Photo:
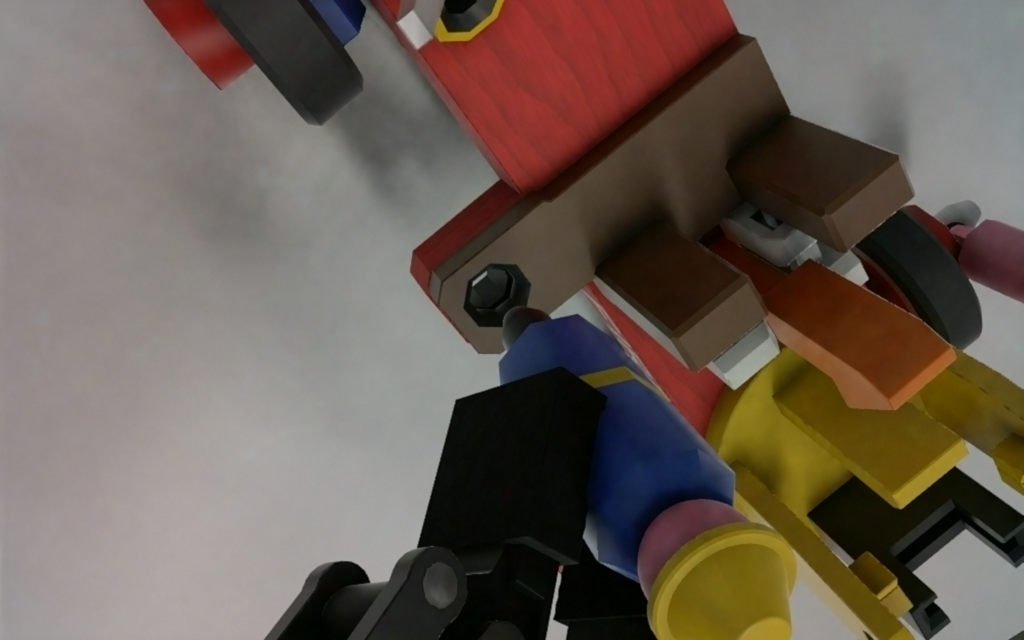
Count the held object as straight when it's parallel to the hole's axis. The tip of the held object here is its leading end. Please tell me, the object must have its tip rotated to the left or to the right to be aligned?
To the left.
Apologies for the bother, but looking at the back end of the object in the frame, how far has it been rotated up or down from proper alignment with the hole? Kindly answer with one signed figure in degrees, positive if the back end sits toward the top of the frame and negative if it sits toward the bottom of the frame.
-1.5°
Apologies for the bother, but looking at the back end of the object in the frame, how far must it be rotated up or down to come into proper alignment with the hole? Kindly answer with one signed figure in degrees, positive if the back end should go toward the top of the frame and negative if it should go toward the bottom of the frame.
+1.5°
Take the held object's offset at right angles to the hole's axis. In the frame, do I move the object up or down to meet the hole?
down
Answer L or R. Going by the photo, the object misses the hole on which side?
L
